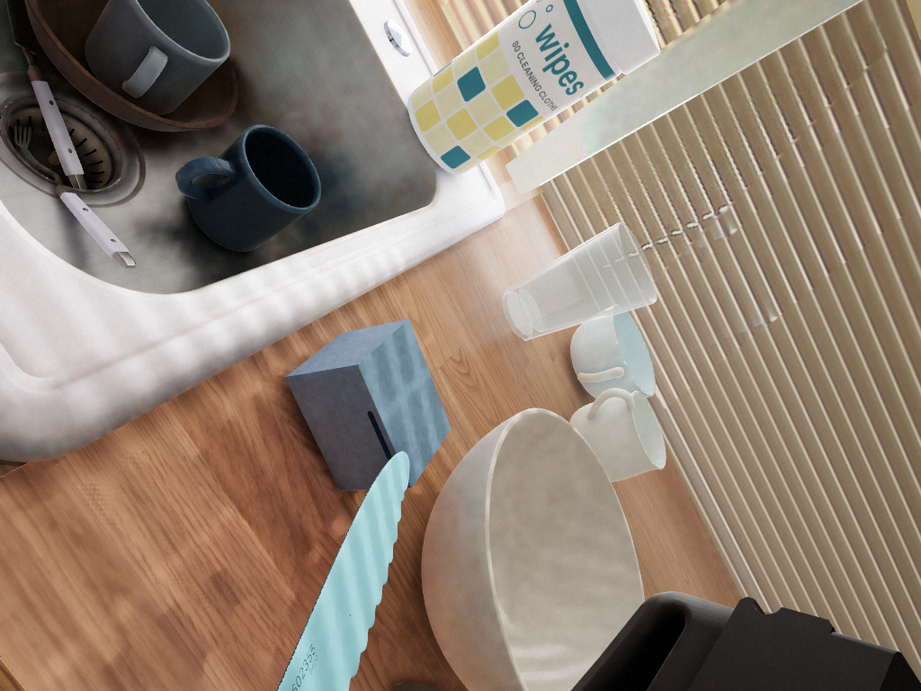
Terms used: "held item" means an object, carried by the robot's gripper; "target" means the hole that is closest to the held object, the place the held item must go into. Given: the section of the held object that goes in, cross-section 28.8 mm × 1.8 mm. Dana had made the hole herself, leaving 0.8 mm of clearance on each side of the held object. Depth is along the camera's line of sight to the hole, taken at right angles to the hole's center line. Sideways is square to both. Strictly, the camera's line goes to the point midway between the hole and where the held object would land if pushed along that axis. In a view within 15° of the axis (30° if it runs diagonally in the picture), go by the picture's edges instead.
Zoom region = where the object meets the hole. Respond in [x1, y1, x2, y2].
[270, 381, 580, 691]
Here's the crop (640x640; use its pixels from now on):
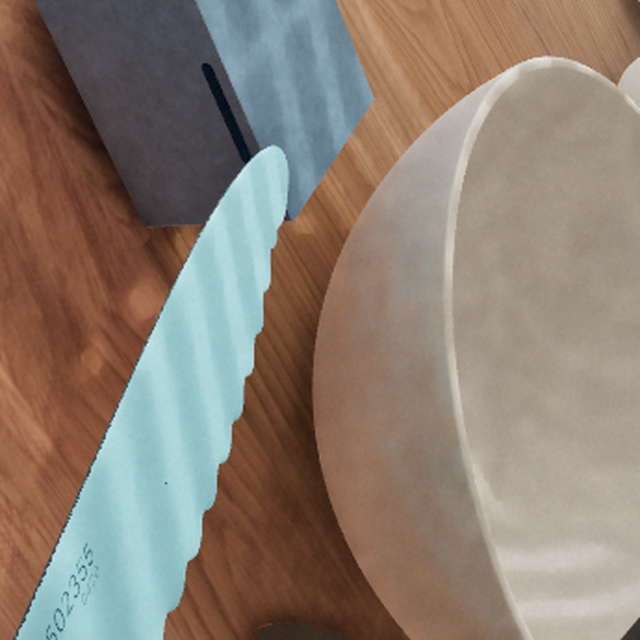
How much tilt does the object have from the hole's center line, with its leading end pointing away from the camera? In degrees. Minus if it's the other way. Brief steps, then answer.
Leading end at [284, 159]
50 mm back along its center line: [227, 285]
If it were straight, that would be at [180, 302]
The difference has a component of 35.9 px closer to the camera
At about 3.04 px/mm, that's 35.9 / 3.04 = 11.8 mm
Its rear end leans asin(11.8 / 50) = 14° that way, so its leading end points farther from the camera
=> 14
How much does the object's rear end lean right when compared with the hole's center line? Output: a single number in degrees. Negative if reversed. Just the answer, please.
6
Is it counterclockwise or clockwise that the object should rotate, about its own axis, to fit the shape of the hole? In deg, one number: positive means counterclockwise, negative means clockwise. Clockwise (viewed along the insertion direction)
6
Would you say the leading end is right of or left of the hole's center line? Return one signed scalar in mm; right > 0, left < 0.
17.9
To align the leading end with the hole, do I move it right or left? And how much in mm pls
17.9 mm left
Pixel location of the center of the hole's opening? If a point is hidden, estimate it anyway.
[227, 114]
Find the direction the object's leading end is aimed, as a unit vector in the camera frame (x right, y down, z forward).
[0.14, -0.33, 0.93]
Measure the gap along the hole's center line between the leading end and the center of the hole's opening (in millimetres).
3.3
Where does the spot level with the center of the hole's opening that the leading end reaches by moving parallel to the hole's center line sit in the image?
[290, 151]
